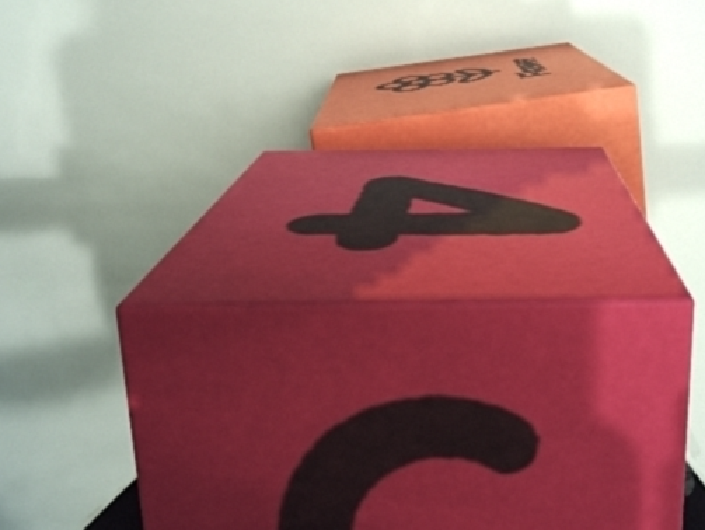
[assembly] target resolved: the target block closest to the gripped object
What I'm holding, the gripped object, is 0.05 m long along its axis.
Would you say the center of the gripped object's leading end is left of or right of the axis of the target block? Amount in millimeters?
10 mm left

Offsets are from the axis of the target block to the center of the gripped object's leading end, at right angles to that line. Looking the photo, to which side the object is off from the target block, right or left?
Left

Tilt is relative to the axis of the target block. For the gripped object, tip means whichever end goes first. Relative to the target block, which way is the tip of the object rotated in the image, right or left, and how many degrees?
Right, 5 degrees

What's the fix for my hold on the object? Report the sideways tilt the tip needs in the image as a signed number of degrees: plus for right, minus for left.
-5°

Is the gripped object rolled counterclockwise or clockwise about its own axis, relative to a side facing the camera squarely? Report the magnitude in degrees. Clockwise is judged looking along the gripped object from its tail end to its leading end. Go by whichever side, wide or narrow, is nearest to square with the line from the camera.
6° counterclockwise

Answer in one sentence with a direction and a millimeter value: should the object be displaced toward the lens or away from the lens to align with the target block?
It should be displaced 4 mm toward the lens.

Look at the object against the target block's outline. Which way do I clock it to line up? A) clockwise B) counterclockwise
B

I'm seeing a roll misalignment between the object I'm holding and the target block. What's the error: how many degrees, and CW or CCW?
6° CW

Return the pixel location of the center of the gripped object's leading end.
(437, 304)

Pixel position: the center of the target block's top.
(494, 257)

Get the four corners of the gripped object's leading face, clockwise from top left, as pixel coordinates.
(262, 149), (604, 145), (596, 444), (285, 448)

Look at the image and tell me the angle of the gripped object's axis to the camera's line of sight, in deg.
26

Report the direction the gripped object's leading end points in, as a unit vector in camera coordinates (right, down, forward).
[-0.01, -0.24, 0.97]

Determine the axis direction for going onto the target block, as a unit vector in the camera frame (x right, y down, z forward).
[-0.09, -0.23, 0.97]

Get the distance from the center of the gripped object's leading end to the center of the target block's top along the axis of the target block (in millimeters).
4

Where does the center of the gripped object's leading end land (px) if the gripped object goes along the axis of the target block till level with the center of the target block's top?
(436, 293)

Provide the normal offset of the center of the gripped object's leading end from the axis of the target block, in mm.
11
